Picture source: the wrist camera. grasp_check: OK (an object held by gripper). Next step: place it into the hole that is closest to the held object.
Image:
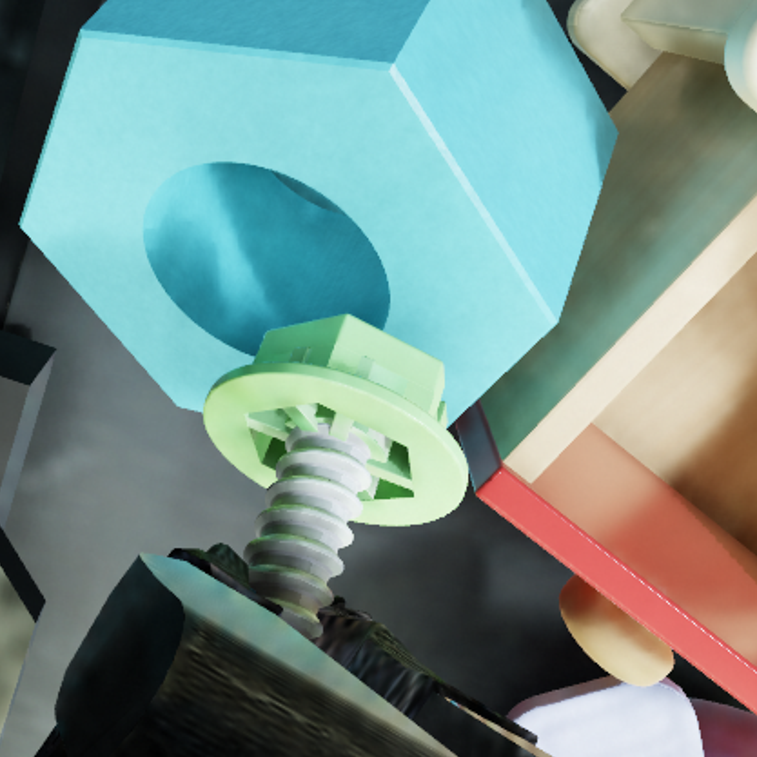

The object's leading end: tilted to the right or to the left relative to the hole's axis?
left

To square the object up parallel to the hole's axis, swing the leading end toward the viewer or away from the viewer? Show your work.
Leading end at [358, 374]
30 mm back along its center line: [286, 578]
If it were straight, that would be at [273, 557]
The difference has a component of 15.4 px away from the viewer
At about 4.27 px/mm, that's 15.4 / 4.27 = 3.6 mm
Its rear end leans asin(3.6 / 30) = 7° that way, so its leading end points toward the viewer
Answer: away

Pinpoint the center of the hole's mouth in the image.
[262, 271]

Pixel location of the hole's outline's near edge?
[302, 182]

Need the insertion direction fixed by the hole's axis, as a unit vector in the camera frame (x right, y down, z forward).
[0.38, -0.68, 0.62]

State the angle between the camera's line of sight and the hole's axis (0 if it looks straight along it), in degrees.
48

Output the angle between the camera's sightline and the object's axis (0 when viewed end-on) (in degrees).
58

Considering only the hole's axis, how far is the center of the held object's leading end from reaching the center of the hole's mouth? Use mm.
11.0 mm

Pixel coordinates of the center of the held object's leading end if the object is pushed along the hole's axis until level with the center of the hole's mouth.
[384, 318]

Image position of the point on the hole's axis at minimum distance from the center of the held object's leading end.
[231, 324]
